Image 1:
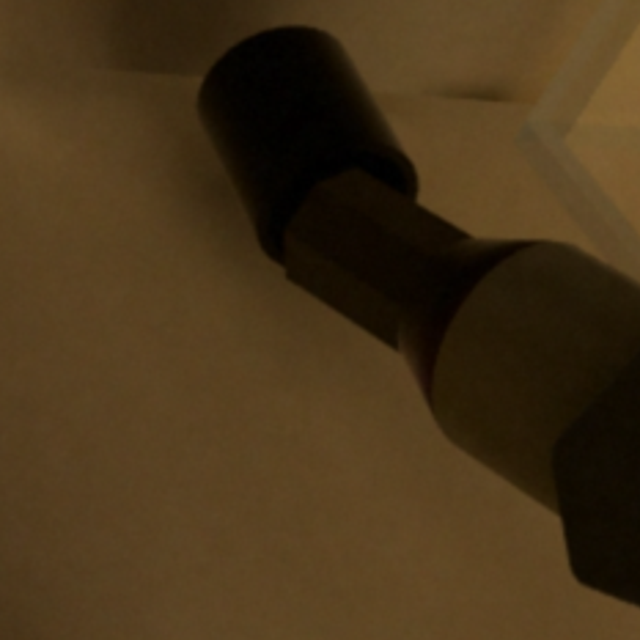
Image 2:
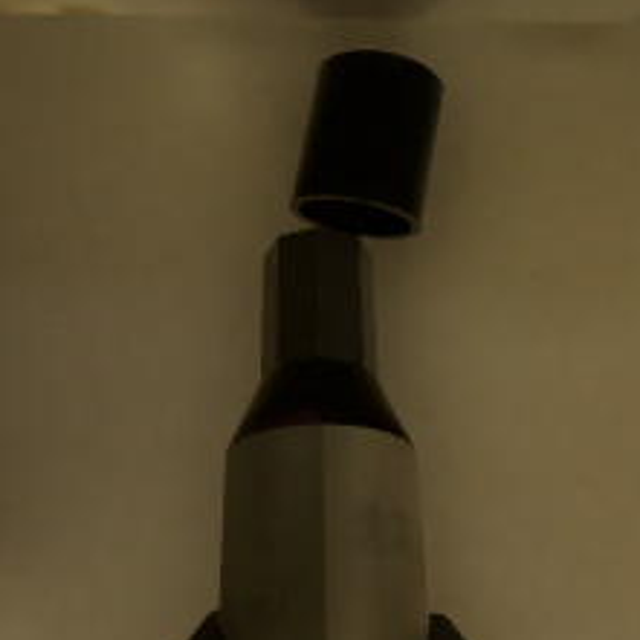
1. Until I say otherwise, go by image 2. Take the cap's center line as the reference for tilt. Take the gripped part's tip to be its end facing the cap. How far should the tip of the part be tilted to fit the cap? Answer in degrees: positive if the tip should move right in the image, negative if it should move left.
+10.3°

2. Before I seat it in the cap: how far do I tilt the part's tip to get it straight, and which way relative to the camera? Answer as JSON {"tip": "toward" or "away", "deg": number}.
{"tip": "toward", "deg": 19.4}

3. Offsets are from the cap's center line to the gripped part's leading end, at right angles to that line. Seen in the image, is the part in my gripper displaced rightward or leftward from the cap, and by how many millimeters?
Leftward, 4.6 mm

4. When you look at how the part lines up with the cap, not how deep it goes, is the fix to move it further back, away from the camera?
Yes

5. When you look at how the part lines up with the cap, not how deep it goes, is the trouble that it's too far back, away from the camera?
No
